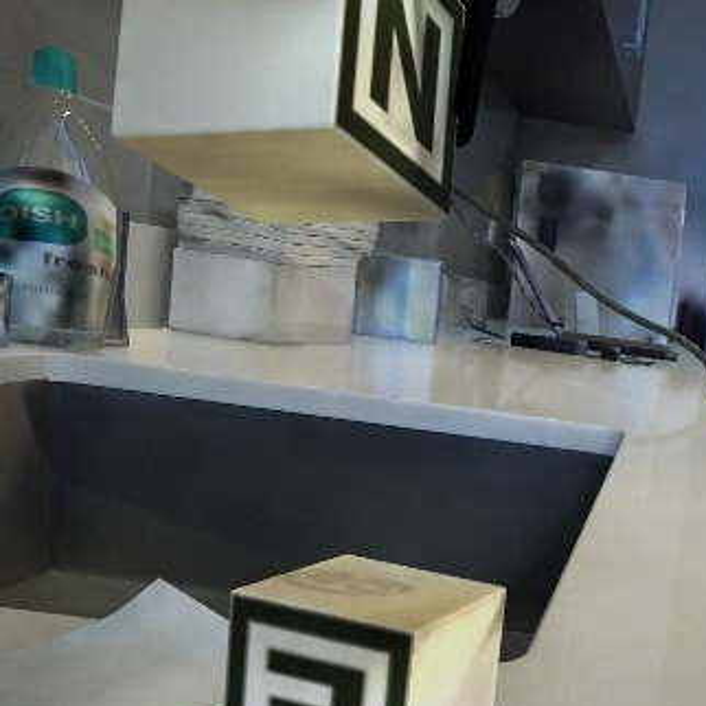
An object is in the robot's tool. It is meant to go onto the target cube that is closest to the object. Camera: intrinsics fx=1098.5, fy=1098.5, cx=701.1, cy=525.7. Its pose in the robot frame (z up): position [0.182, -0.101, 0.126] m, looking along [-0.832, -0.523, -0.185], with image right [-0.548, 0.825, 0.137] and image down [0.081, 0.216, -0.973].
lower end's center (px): (292, 182)
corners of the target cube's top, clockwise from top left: (225, 588), (345, 552), (510, 586), (416, 631)
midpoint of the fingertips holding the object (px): (321, 65)
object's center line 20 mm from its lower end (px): (306, 32)
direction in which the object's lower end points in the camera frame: [-0.06, 1.00, -0.08]
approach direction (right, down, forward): [-0.14, 0.97, 0.18]
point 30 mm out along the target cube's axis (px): (394, 386)
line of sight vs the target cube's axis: 74.4 degrees
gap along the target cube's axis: 55 mm
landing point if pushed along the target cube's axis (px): (265, 598)
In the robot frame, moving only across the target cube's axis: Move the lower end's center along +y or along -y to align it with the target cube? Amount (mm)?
+y, 3 mm
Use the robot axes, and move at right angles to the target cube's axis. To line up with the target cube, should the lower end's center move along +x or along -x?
-x
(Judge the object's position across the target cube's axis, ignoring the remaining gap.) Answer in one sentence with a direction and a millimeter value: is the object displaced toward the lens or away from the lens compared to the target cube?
It is displaced 9 mm toward the lens.
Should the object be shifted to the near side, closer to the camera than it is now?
No
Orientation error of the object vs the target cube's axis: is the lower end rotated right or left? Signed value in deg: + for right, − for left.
-0.6
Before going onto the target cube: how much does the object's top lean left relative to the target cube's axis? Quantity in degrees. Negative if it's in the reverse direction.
-0.6
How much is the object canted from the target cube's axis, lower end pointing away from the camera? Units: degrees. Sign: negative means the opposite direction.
-15.8
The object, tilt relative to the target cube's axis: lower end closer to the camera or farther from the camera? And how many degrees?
closer, 15.8 degrees
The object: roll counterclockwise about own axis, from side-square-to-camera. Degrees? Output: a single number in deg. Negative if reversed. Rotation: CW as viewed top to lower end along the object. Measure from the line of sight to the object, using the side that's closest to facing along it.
-35.1
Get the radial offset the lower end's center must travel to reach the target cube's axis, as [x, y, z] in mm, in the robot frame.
[-17.1, 2.7, 0.0]
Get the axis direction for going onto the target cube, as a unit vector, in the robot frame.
[0.00, 0.00, -1.00]
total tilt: 15.8 degrees
